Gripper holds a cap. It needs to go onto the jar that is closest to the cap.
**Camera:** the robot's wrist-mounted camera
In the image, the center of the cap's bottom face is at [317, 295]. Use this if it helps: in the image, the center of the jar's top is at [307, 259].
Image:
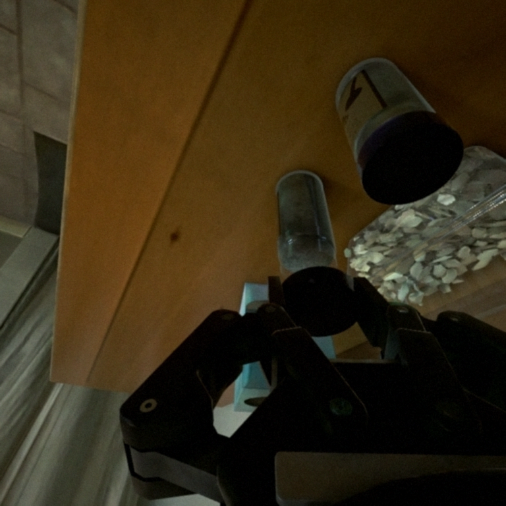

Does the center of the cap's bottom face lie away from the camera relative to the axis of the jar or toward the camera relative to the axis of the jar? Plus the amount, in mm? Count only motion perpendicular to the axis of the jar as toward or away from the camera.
Toward, 18 mm
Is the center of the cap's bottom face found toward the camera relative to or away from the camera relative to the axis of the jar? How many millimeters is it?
Toward, 18 mm
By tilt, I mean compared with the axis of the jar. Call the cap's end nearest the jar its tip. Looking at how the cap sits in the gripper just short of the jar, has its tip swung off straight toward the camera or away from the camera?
Its tip has swung 13° away from the camera.
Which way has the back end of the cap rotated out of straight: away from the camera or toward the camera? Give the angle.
Toward the camera, 13°
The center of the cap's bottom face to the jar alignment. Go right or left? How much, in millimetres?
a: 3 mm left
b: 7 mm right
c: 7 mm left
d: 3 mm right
a
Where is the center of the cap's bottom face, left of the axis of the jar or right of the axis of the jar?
Right
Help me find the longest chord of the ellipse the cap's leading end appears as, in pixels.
79 px
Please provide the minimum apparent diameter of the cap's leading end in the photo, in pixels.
54 px
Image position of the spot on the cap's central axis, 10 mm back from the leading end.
[319, 308]
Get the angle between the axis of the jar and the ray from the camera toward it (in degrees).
52°
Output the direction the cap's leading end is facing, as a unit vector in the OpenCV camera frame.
[0.07, -0.61, 0.79]
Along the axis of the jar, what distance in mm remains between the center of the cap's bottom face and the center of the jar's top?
41 mm
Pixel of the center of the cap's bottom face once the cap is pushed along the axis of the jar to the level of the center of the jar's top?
[309, 242]
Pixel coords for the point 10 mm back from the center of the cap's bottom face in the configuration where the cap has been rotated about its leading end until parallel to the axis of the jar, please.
[319, 310]
